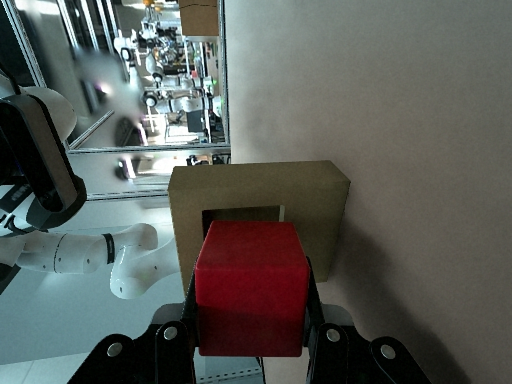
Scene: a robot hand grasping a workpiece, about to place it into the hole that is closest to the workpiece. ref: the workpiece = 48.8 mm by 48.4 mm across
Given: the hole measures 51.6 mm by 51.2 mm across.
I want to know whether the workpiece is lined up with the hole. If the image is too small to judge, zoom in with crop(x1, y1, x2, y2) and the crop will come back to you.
crop(140, 160, 340, 360)
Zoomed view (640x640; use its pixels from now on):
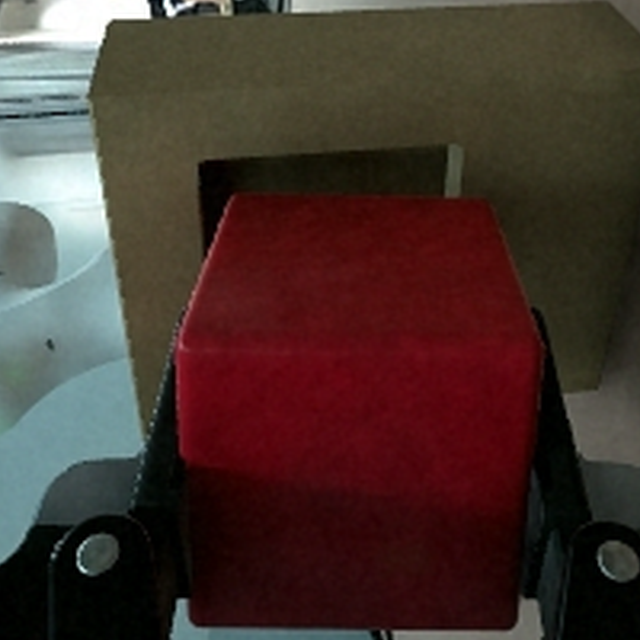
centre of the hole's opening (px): (331, 257)
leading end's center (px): (358, 308)
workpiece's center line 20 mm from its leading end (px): (357, 370)
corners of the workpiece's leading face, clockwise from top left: (230, 189), (491, 194), (474, 417), (235, 413)
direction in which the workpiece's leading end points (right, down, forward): [-0.01, -0.29, 0.96]
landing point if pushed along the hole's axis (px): (349, 264)
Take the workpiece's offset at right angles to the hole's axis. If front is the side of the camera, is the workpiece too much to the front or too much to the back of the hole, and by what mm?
Too much to the back, 2.7 mm.
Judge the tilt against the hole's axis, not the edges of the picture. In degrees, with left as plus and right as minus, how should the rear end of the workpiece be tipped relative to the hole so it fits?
-6.4°
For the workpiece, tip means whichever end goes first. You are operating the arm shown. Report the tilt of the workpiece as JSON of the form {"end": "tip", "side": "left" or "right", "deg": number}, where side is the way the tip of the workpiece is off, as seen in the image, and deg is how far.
{"end": "tip", "side": "right", "deg": 6.4}
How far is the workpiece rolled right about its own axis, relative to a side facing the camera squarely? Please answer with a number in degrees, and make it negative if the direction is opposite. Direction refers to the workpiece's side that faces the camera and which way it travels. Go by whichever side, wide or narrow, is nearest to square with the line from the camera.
0.9
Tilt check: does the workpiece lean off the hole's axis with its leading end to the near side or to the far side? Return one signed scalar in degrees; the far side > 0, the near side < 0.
14.7
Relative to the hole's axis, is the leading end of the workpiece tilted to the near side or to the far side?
far side
